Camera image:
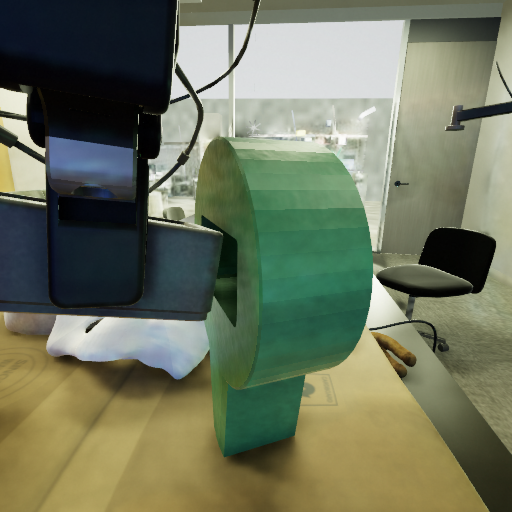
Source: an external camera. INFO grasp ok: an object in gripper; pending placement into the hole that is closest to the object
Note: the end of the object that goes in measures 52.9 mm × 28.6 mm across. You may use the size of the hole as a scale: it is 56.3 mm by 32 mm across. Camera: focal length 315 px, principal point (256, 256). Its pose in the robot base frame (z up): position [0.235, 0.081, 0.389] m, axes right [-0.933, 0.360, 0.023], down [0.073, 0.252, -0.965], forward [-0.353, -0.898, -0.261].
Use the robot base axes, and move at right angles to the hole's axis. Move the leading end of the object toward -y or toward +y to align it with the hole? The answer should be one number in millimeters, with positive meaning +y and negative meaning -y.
-7

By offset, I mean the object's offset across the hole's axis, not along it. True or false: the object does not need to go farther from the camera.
False

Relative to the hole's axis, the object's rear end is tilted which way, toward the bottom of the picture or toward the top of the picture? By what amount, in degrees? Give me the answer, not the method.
Up, 11°

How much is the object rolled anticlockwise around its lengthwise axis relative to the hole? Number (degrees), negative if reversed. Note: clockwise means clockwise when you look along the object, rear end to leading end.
6

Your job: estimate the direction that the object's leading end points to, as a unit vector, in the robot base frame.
[-0.98, 0.02, -0.20]

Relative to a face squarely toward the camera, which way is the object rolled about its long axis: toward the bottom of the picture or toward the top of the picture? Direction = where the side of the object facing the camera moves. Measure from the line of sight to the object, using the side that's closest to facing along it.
Down

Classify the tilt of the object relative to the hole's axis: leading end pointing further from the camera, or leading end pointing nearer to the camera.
Further

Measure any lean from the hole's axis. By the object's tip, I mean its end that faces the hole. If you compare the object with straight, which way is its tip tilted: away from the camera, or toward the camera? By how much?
Away from the camera, 2 degrees

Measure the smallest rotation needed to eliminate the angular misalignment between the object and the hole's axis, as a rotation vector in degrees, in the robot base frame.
[0, 11, 1]
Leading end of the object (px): (201, 263)
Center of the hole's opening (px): (216, 263)
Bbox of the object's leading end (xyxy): [185, 223, 226, 321]
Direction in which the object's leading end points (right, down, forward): [0.92, 0.12, 0.38]
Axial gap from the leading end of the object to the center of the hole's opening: 7 mm
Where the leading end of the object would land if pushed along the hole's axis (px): (220, 262)
